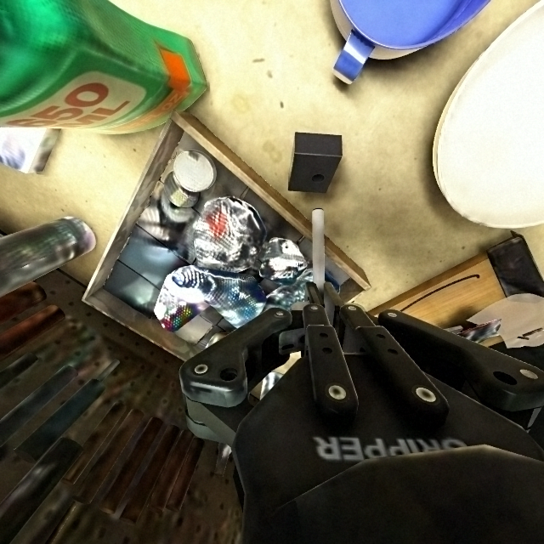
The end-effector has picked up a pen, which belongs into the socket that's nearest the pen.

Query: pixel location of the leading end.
[317, 209]
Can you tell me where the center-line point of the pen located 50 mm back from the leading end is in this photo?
[318, 278]
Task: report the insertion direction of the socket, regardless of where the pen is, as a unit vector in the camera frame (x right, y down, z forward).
[0.05, -0.96, 0.26]
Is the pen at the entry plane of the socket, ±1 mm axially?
no
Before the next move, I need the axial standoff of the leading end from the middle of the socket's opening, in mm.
28.0 mm
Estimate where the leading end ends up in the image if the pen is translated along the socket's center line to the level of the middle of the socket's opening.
[317, 176]
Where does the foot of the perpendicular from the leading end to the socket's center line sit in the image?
[318, 211]
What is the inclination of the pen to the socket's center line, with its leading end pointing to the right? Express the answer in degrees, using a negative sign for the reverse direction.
-1
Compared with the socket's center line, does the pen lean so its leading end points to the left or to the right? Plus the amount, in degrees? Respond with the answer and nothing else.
left, 1°
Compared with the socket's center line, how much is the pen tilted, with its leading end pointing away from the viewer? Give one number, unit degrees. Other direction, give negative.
-7
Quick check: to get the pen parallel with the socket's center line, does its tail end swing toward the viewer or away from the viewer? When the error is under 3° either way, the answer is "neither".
toward
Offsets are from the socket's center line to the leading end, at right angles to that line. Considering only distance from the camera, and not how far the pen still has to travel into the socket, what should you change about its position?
Move it farther from the camera
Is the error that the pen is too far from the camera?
No
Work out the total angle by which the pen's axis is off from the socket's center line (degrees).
7°
